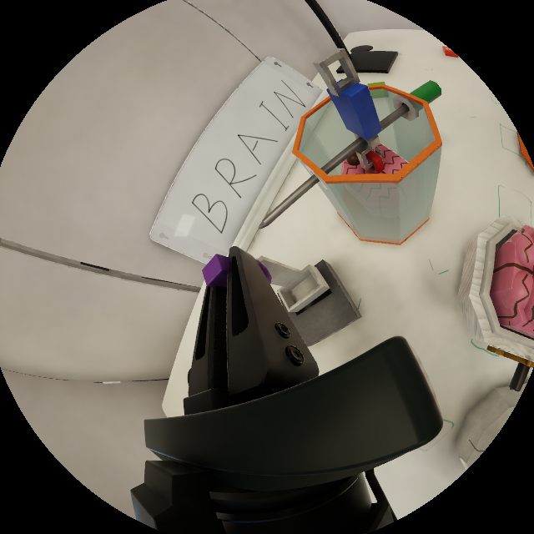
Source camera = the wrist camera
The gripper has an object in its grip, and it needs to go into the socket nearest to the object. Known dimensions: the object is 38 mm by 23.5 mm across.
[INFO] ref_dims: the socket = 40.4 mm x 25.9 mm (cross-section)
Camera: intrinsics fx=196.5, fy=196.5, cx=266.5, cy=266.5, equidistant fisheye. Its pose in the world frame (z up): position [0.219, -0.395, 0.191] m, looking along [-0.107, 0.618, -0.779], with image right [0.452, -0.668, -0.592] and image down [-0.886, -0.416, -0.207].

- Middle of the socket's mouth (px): (307, 293)
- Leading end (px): (306, 290)
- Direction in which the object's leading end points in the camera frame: [0.60, 0.18, 0.78]
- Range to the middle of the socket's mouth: 18.6 cm
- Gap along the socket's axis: 6.7 mm
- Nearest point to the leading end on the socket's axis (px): (304, 292)
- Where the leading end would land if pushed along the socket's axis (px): (309, 290)
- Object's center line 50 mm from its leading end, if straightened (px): (276, 282)
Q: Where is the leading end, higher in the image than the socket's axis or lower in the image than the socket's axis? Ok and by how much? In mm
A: Higher, 2.6 mm
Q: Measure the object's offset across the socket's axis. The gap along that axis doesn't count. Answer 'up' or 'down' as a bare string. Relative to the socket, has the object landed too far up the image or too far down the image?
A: up
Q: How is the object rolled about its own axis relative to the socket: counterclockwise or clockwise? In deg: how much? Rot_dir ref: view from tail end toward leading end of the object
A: Counterclockwise, 2°
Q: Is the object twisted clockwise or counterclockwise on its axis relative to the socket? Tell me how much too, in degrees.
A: Counterclockwise, 2°
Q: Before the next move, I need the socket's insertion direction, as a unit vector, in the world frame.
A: [0.00, 0.00, -1.00]
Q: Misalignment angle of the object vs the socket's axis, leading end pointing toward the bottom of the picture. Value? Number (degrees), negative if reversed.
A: -1
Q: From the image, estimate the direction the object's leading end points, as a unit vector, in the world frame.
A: [0.02, 0.01, -1.00]
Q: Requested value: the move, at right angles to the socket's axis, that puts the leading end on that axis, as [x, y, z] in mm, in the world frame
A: [-3.0, 0.9, 0.0]
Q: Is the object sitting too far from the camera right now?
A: No
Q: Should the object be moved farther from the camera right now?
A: Yes
